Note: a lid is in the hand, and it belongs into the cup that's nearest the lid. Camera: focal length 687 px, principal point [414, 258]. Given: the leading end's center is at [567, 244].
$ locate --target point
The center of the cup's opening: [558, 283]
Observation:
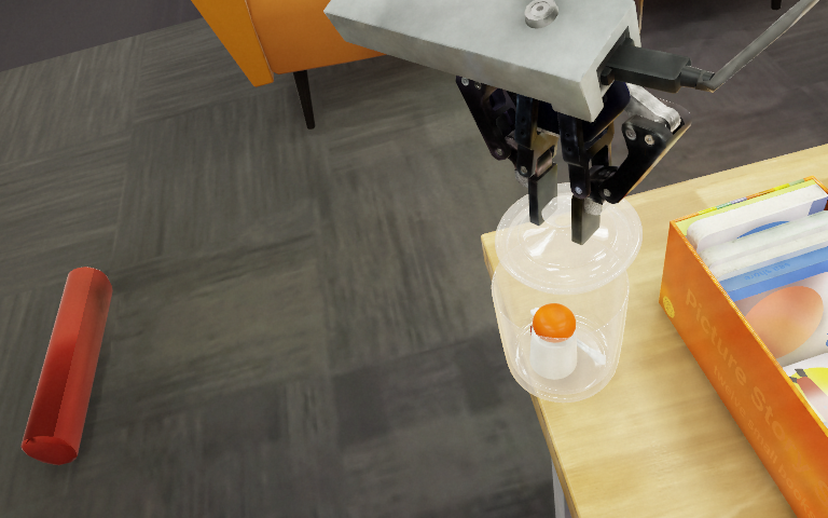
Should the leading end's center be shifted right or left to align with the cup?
left

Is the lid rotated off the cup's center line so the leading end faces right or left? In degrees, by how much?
right, 4°

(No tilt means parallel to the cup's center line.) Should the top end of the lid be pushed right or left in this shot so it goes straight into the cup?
Right.

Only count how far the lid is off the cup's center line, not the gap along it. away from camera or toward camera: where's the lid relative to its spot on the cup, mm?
away from camera, 19.8 mm

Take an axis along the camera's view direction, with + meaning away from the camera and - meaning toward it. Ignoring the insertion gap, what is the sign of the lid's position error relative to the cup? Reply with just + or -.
+

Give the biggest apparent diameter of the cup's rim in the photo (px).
133 px

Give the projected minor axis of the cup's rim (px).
101 px

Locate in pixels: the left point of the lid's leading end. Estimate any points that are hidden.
[504, 249]

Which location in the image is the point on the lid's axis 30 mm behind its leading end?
[564, 213]

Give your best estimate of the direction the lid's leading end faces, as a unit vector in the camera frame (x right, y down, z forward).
[0.24, 0.63, 0.74]

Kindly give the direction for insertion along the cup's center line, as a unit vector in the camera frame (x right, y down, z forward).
[0.18, 0.64, 0.74]

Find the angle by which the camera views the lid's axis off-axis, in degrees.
40°

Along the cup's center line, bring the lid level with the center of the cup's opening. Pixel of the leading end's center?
[568, 259]
